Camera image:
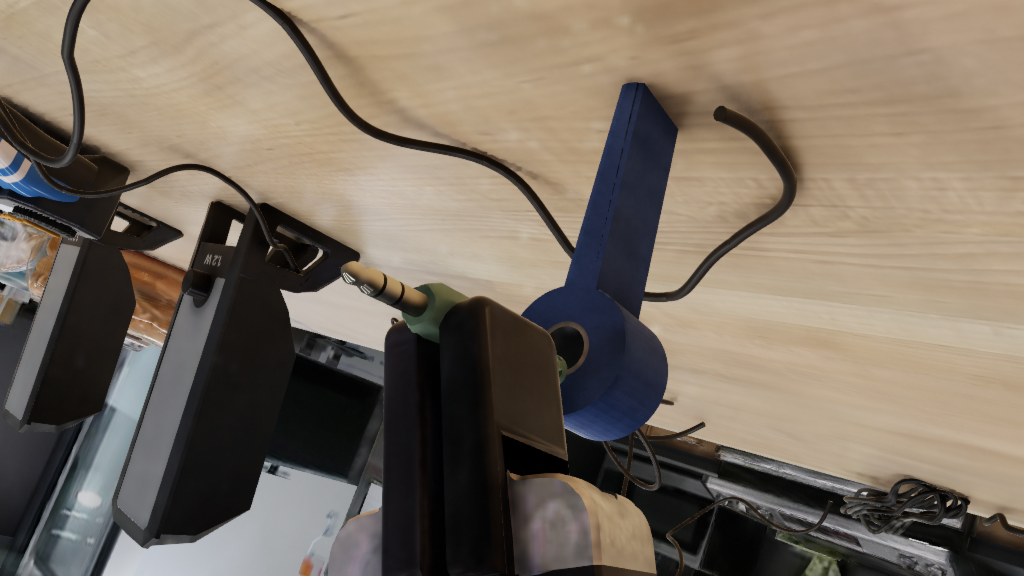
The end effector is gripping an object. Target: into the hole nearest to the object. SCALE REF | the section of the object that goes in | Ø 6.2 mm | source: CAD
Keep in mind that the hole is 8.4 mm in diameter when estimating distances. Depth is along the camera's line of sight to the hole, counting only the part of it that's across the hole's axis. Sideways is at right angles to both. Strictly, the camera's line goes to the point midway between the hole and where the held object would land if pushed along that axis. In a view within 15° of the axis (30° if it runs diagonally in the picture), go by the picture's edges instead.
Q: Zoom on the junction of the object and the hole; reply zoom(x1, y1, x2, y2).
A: zoom(470, 320, 640, 490)
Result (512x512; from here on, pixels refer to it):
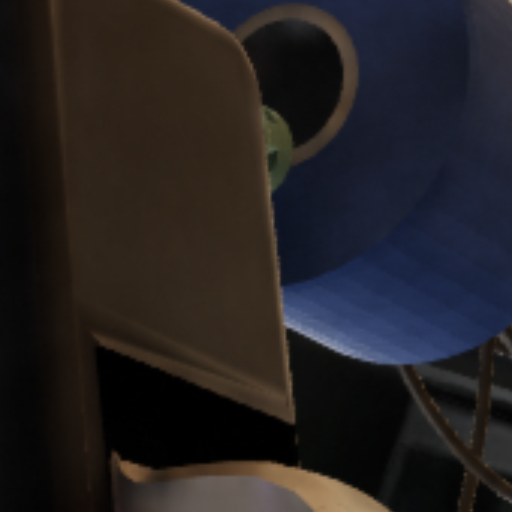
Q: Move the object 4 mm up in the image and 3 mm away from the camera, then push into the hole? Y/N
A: No. Tilt the object's tail end 3 deg up in the image, pivoting on its leading end. Then make that move, and guide it straight in.
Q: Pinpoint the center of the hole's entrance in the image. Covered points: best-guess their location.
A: [280, 85]
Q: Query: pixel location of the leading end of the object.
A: [250, 155]
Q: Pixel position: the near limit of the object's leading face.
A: [286, 177]
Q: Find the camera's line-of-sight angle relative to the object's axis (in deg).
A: 35 deg
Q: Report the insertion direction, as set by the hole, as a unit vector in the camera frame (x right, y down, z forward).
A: [0.53, 0.37, 0.77]
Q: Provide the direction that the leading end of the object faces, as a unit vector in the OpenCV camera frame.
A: [0.55, 0.33, 0.77]
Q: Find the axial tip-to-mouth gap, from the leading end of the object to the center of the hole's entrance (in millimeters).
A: 3 mm
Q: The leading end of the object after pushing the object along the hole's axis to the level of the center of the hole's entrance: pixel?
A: [277, 170]
